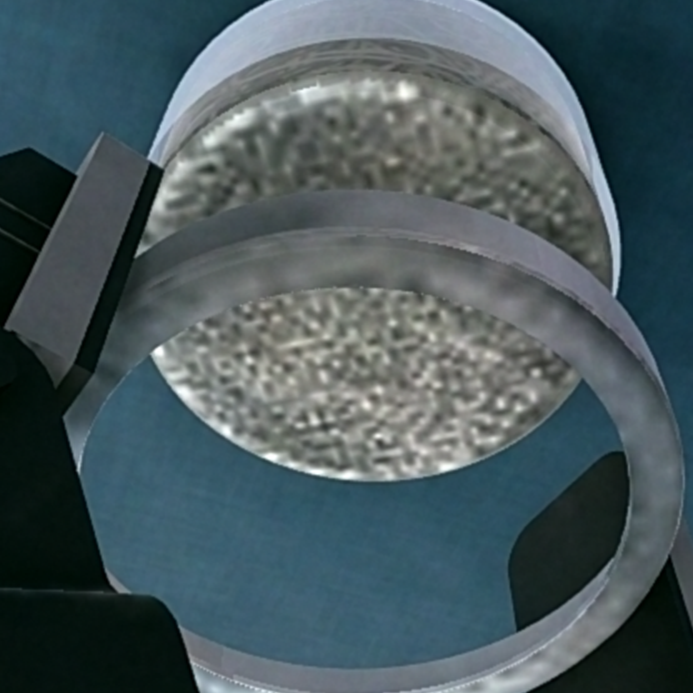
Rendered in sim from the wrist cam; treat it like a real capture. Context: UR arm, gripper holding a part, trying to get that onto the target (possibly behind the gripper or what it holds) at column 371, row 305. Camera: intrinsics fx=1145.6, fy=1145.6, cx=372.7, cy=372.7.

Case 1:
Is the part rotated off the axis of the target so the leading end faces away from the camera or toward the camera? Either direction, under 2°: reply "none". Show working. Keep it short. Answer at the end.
If it were straight, the part would be seen about 41° from end-on
It's seen about 40° from end-on
Its rear end leans 41 - 40 = 1° toward the camera, so its leading end points away from the camera
=> none

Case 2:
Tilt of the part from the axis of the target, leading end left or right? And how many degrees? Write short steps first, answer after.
Leading end at [355, 469]
10 mm back along its center line: [354, 539]
If it were straight, that would be at [352, 539]
The difference has a component of 2.5 px right
At about 10.7 px/mm, that's 2.5 / 10.7 = 0.2 mm
Its rear end leans asin(0.2 / 10) = 1° that way, so its leading end points left
=> Left, 1°

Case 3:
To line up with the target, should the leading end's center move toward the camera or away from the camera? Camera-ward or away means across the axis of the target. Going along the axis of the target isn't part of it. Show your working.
Leading end at [355, 469], target at [371, 305]
Gap along the axis ≈ 24.5 mm
Pushed straight on, it lands at [361, 333]
Its miss has a component of 28.2 px away from the camera
Scale that way ≈ 7.16 px/mm
Offset = 28.2 / 7.16 = 3.9 mm
=> Toward

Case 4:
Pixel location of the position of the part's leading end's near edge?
[365, 188]

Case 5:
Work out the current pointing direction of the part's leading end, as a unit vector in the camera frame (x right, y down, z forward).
[-0.01, -0.58, 0.81]

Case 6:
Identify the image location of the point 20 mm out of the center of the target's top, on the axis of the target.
[367, 411]
